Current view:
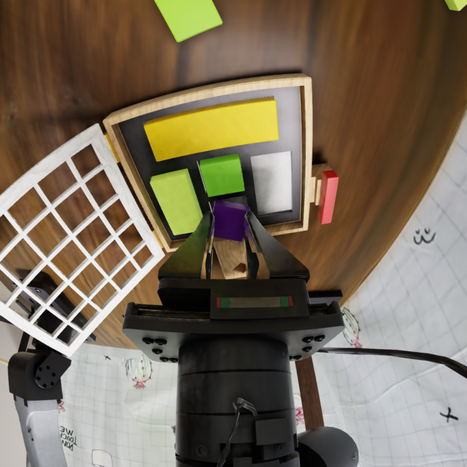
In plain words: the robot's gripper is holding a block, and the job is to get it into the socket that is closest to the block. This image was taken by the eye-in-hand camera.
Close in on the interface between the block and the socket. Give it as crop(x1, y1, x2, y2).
crop(180, 160, 280, 260)
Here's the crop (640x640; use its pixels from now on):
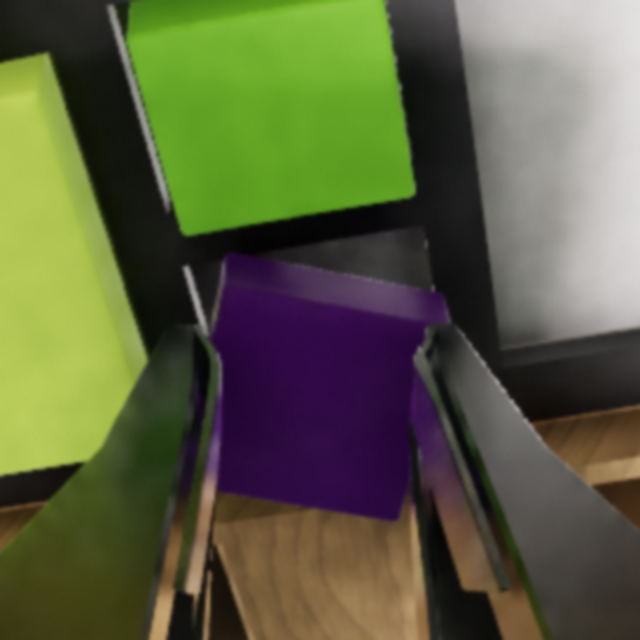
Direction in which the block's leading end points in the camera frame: [-0.04, -0.51, 0.86]

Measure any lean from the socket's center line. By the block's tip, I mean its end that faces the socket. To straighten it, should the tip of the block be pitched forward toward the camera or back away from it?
The tip should be pitched forward toward the camera.

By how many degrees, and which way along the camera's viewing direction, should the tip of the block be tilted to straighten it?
15° toward the camera
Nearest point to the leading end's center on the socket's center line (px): [325, 366]
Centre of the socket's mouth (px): [323, 335]

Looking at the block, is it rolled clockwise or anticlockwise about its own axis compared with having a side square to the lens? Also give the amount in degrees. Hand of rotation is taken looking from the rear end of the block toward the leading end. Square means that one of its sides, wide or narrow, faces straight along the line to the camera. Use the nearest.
Clockwise, 15°
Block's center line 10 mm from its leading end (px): [314, 406]
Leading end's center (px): [312, 368]

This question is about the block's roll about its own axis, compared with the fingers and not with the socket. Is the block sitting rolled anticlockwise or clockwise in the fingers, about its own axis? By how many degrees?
Clockwise, 10°
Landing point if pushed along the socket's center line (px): [310, 338]
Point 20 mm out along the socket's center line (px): [332, 446]

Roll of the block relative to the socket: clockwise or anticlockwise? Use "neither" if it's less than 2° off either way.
Clockwise
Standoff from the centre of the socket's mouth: 5.8 mm
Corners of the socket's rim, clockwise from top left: [181, 266], [424, 224], [452, 400], [232, 436]
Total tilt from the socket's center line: 15°
